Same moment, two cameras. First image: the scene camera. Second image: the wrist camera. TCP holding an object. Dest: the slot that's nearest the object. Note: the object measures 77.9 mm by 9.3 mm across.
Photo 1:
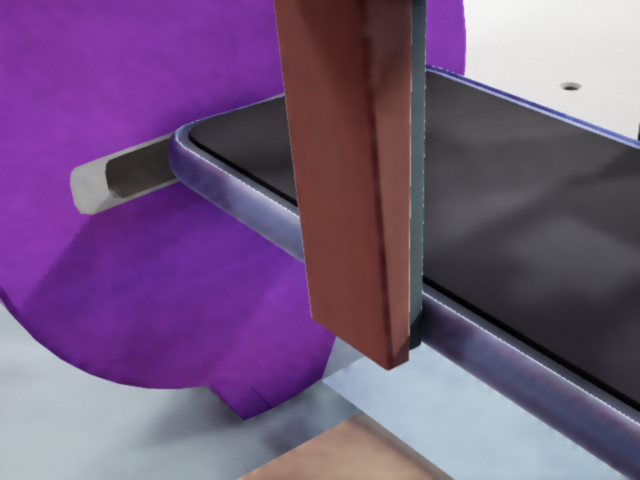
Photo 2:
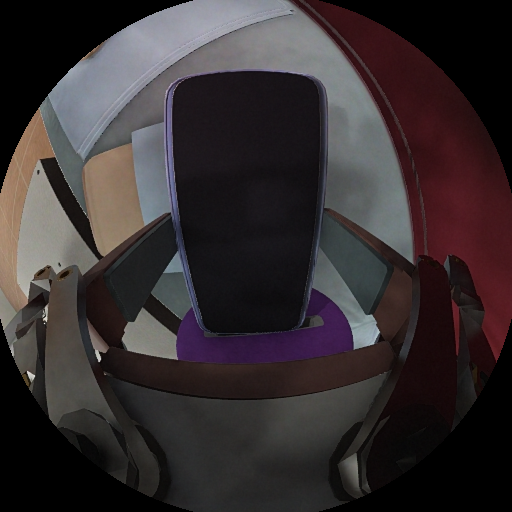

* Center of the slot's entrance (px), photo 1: (256, 127)
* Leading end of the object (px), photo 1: (293, 107)
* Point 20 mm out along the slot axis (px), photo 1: (307, 154)
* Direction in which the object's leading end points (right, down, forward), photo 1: [-0.60, -0.37, 0.71]
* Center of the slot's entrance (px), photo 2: (265, 327)
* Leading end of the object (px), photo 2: (251, 330)
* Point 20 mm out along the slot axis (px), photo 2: (265, 309)
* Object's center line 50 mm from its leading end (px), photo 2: (249, 276)
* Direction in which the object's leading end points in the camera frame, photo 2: [0.01, 0.88, 0.47]
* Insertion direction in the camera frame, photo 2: [0.02, 0.89, 0.46]
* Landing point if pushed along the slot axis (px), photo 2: (251, 330)
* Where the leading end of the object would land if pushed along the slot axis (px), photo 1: (292, 106)
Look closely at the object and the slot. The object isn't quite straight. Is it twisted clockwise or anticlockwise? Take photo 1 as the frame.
clockwise
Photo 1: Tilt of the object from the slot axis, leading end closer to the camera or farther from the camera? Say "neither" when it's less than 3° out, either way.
neither
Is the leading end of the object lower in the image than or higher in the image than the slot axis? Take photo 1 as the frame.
Higher
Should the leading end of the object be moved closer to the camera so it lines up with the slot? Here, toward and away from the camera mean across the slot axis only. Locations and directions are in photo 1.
Yes
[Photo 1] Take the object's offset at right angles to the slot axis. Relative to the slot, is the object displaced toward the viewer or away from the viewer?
Away from the viewer
